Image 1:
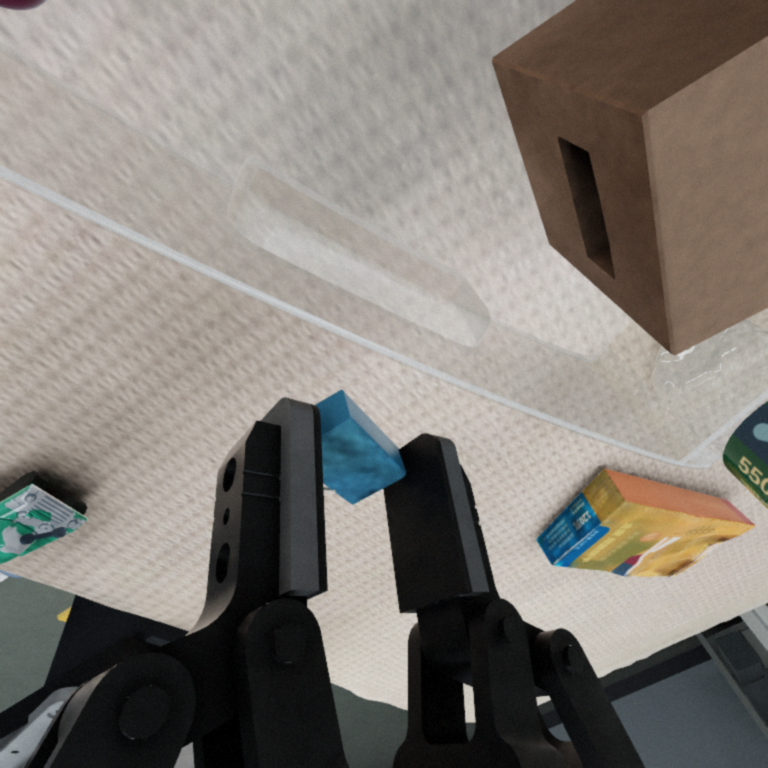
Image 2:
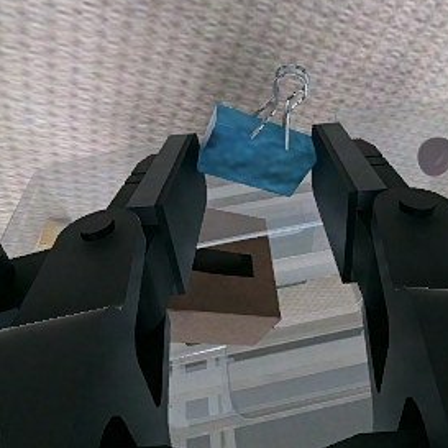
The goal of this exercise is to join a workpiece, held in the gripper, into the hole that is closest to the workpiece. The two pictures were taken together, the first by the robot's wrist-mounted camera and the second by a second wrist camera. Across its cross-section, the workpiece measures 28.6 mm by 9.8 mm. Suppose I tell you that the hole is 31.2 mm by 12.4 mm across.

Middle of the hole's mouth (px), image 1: (588, 212)
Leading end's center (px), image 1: (377, 434)
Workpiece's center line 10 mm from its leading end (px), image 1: (342, 454)
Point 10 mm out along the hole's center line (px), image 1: (544, 238)
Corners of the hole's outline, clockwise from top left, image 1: (556, 135), (590, 152), (617, 281), (587, 256)
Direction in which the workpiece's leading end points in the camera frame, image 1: [0.85, -0.49, -0.17]
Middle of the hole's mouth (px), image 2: (220, 262)
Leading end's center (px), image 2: (244, 174)
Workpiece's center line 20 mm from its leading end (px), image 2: (274, 120)
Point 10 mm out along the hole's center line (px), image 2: (228, 249)
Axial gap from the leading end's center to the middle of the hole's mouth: 64 mm
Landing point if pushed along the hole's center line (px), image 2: (185, 282)
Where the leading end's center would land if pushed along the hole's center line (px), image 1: (632, 294)

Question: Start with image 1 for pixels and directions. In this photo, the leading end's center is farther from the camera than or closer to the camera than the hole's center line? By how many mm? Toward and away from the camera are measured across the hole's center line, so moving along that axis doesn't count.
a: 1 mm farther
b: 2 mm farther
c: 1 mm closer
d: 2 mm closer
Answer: b

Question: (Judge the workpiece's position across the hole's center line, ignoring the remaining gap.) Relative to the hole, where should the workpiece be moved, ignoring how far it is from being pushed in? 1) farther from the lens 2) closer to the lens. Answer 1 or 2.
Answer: 2

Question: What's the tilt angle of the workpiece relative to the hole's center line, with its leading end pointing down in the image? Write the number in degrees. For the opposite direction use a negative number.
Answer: 0

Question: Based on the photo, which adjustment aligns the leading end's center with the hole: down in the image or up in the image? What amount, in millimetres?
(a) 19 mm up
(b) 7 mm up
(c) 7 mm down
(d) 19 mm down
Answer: a

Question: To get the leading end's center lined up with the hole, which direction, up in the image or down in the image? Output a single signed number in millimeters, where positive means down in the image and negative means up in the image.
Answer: -19

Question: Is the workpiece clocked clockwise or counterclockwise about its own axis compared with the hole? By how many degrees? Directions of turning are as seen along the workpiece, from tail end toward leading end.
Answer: 4° clockwise

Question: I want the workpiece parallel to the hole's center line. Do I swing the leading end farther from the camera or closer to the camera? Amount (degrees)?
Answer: 1° closer

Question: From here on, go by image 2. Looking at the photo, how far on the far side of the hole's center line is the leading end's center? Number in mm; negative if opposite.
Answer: -18
